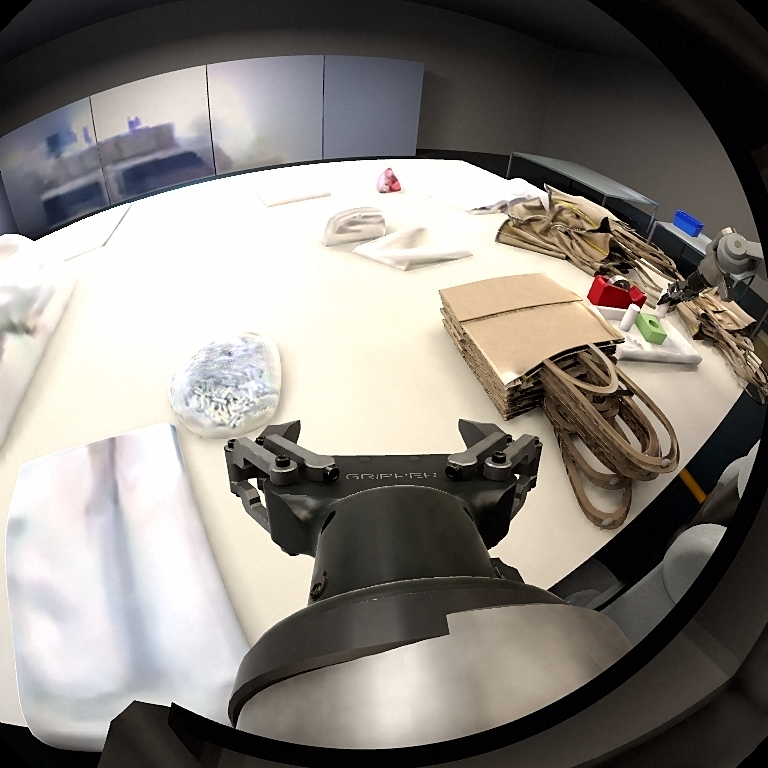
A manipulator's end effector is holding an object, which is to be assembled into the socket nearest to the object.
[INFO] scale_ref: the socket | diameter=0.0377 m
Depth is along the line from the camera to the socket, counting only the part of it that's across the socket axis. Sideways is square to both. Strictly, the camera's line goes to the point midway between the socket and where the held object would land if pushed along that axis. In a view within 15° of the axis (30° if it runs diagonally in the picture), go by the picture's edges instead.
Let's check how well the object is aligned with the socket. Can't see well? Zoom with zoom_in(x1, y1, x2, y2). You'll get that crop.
zoom_in(620, 260, 720, 360)
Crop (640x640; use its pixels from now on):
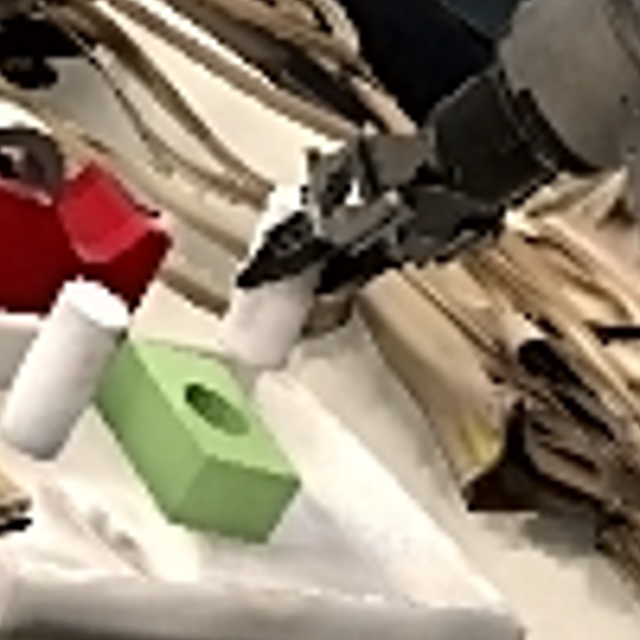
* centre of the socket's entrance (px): [216, 410]
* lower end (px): [251, 354]
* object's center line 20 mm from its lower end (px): [266, 316]
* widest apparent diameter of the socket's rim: 79 px
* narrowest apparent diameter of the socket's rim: 30 px
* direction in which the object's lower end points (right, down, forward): [-0.04, 0.79, 0.61]
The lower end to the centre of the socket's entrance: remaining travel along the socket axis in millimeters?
Can't tell exactly from this far: probably 16 to 134 mm. A closer look would settle it.
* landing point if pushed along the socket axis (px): [218, 413]
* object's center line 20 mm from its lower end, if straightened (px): [270, 320]
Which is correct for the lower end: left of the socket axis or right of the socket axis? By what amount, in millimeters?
Hard to tell from this view: probably between 8.0 mm left and 5.0 mm right. I'd look again from closer, or from another side.
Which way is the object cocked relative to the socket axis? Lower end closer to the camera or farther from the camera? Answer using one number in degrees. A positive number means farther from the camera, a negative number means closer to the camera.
-5
